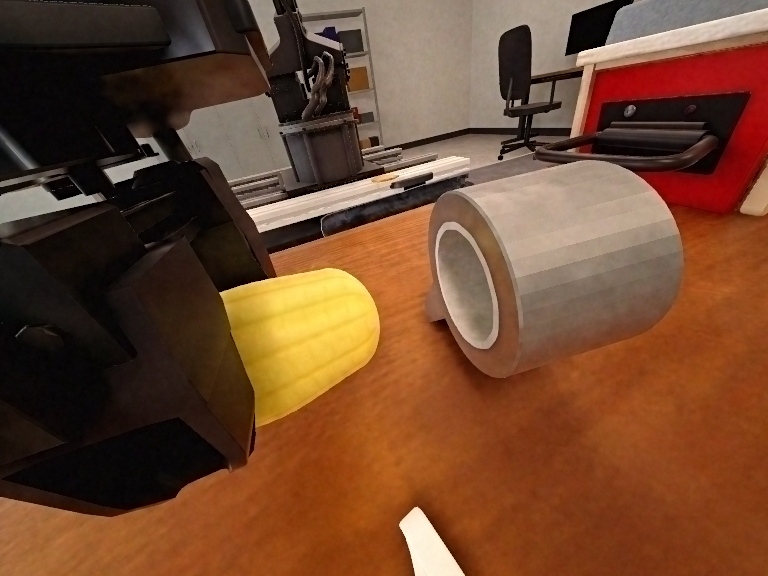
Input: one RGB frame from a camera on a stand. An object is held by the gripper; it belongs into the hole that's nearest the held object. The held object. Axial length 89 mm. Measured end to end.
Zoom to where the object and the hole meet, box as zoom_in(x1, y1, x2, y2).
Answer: zoom_in(130, 100, 550, 520)
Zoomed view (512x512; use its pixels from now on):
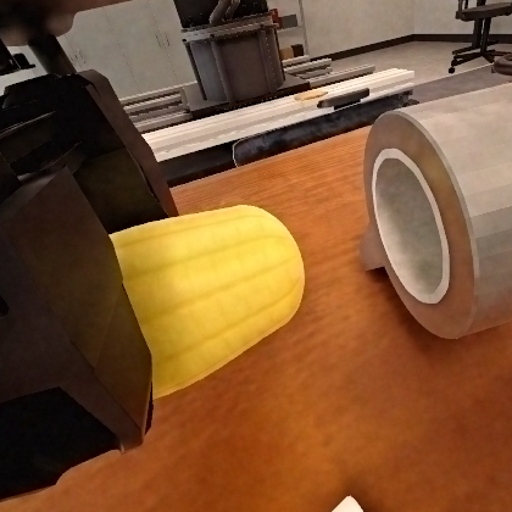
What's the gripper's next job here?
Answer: Tilt the object's tail end 5 deg toward the top of the picture and 6 deg further from the camera, pivoting on its leading end. Move the object 1 mm further from the camera. Then push it straight in.
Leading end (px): (299, 253)
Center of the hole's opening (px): (403, 226)
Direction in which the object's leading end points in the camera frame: [0.92, -0.32, 0.21]
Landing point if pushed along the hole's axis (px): (403, 225)
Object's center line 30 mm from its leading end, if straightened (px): (170, 287)
